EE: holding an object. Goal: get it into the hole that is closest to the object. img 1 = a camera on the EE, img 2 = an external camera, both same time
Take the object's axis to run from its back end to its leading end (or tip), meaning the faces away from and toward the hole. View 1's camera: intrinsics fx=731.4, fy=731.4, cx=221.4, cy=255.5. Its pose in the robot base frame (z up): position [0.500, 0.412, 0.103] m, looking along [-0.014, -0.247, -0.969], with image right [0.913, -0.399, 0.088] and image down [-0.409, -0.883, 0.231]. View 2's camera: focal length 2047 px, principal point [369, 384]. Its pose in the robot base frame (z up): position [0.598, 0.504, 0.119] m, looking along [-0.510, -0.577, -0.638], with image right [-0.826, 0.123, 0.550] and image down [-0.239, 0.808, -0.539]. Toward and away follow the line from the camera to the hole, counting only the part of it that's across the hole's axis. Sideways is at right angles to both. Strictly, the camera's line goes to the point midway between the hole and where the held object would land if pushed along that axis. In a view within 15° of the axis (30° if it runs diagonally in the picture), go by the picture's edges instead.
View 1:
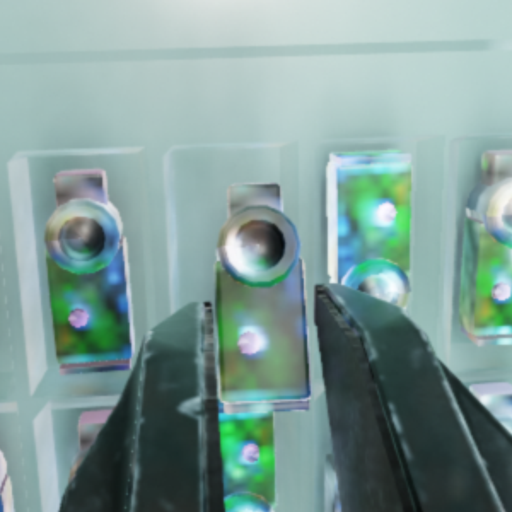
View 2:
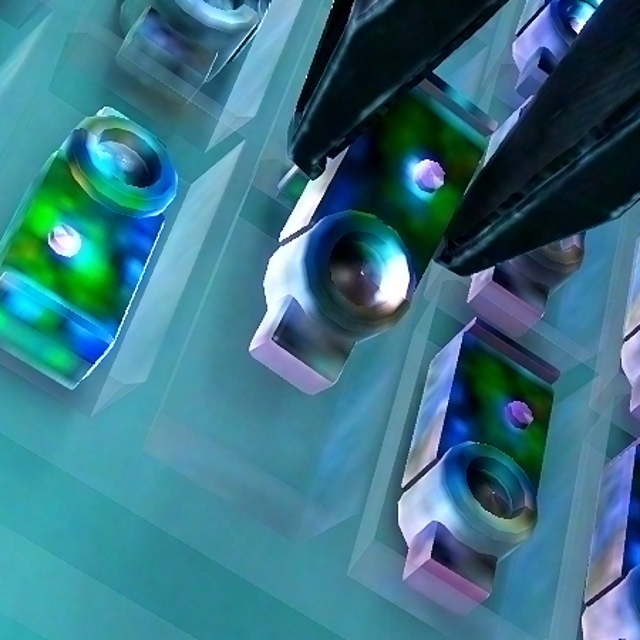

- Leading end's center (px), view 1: [257, 297]
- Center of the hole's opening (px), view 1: [234, 268]
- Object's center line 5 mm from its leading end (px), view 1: [259, 294]
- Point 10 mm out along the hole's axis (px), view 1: [241, 284]
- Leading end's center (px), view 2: [346, 241]
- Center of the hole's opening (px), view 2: [306, 327]
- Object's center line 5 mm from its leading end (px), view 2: [371, 227]
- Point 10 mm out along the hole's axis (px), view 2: [360, 270]
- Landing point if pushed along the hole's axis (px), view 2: [290, 302]
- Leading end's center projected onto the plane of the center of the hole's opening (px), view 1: [249, 279]
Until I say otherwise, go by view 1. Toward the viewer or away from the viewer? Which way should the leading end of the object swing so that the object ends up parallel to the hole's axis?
Toward
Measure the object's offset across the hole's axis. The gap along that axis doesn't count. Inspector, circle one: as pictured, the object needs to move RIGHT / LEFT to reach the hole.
Left
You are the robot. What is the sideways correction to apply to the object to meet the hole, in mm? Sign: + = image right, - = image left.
-1.5 mm
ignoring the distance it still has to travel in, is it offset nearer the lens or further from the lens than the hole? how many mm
further from the lens, 2.8 mm
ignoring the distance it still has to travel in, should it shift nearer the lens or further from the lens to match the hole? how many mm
nearer the lens, 2.8 mm
